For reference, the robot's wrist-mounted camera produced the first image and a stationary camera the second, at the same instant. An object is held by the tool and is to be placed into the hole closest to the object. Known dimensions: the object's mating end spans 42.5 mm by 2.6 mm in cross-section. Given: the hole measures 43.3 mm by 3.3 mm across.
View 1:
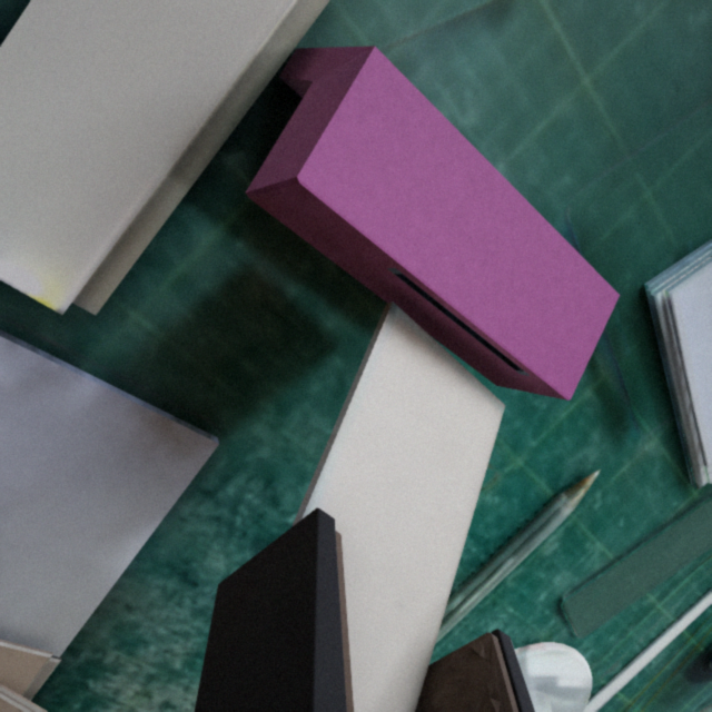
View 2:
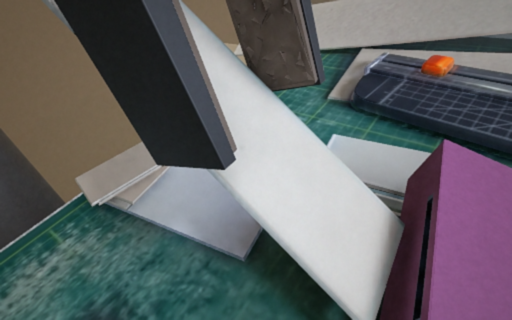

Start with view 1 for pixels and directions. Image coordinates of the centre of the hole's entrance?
[463, 325]
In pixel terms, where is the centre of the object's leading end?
[449, 354]
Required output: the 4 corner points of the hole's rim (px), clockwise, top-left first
[394, 274], [403, 274], [524, 371], [515, 370]
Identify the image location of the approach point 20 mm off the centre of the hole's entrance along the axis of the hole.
[424, 402]
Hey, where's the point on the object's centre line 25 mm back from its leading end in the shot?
[418, 442]
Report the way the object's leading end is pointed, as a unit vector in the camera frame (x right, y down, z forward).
[0.35, -0.79, 0.50]
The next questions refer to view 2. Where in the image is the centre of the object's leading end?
[389, 271]
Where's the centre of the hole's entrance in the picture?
[424, 249]
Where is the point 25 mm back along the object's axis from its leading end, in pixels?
[332, 214]
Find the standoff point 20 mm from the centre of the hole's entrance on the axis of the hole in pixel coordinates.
[361, 216]
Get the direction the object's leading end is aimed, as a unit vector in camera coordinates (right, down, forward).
[0.70, 0.71, -0.01]
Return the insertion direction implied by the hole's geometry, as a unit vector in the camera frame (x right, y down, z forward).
[0.87, 0.45, -0.20]
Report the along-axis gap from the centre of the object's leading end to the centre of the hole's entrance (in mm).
5
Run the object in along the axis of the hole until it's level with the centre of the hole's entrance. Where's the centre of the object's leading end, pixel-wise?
[404, 280]
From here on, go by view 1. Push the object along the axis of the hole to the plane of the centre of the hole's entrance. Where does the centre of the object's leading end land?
[458, 337]
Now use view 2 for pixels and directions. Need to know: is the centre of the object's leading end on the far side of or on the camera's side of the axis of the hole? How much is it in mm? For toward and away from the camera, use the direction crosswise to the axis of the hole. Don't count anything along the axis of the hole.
3 mm to the far side
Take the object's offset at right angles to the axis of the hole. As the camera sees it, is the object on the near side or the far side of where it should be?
the far side
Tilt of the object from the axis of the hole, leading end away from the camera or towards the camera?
away
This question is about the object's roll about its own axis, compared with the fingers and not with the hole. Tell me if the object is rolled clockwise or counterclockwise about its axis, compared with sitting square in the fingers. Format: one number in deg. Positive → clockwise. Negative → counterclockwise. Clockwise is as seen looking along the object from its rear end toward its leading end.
-1
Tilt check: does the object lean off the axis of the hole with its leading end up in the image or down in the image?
down
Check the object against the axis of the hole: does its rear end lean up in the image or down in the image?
up
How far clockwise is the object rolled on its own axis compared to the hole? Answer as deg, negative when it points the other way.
-3
